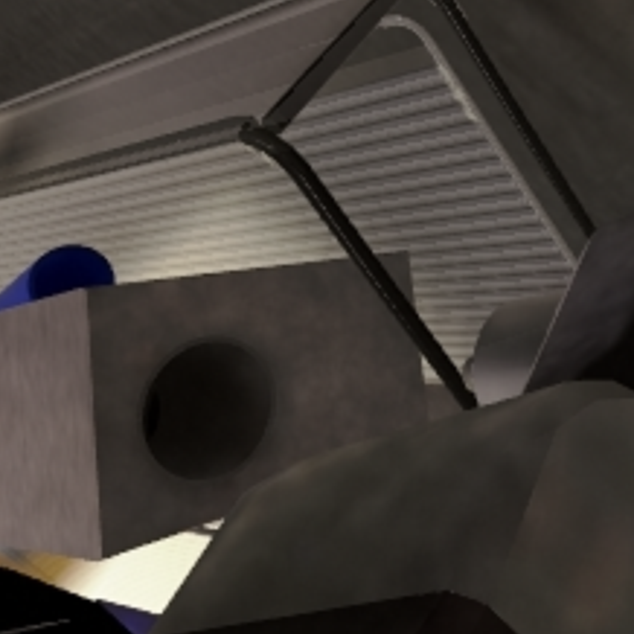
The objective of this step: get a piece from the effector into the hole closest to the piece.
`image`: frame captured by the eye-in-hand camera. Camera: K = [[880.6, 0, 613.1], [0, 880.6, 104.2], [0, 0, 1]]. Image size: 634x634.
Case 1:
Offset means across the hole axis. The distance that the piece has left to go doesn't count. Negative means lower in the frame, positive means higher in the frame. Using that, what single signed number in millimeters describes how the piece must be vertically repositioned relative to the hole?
-1.6 mm
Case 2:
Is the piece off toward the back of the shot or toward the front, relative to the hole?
Toward the front
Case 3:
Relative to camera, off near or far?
Near
